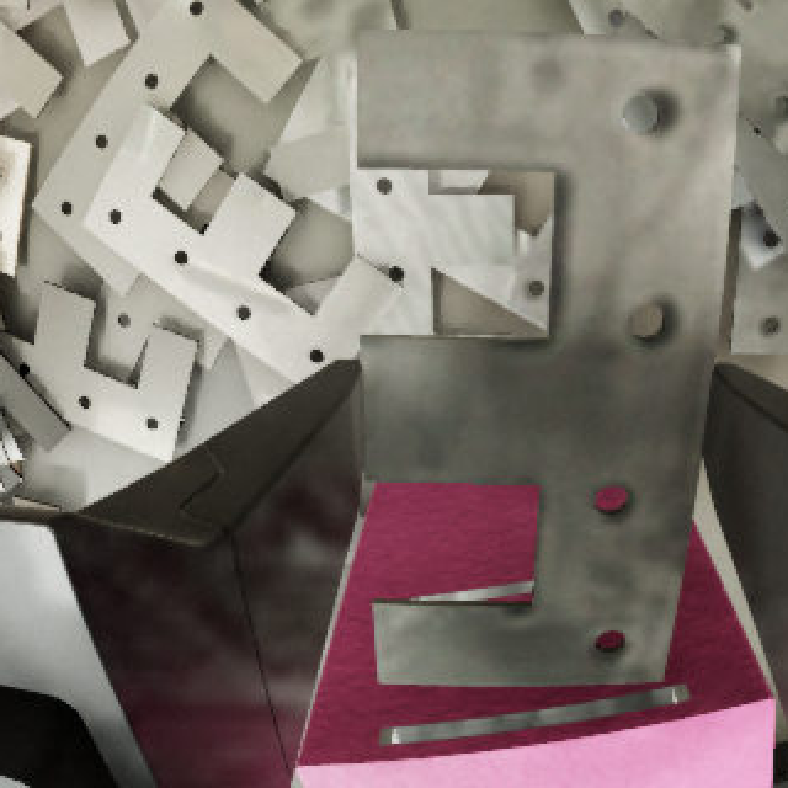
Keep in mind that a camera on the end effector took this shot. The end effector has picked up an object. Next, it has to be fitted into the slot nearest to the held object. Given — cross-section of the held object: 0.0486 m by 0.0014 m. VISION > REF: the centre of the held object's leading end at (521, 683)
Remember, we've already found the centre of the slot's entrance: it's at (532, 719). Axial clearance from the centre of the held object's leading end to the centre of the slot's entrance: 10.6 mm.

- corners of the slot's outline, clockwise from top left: (393, 727), (672, 686), (677, 702), (391, 743)
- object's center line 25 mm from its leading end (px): (529, 567)
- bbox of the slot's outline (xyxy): [391, 686, 677, 743]
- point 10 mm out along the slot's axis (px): (523, 680)
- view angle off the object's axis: 46 degrees
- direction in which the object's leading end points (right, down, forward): [-0.02, 0.96, 0.29]
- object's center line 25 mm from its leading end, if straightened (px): (495, 567)
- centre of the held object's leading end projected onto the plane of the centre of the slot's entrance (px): (531, 725)
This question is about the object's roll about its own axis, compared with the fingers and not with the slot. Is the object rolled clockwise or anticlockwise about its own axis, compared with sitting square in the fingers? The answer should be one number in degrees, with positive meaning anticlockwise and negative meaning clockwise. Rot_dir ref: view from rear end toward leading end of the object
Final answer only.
-1
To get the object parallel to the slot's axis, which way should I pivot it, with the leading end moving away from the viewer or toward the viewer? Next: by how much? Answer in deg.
toward, 3 degrees
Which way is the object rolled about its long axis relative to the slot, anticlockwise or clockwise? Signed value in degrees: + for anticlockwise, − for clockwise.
1
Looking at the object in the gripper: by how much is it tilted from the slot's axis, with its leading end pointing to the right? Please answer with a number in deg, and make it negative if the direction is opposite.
-12
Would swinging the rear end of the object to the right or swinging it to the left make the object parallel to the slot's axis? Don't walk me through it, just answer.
left
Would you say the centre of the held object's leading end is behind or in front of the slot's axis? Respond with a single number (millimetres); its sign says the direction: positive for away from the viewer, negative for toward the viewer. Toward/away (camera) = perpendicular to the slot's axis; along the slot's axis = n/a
-1.5
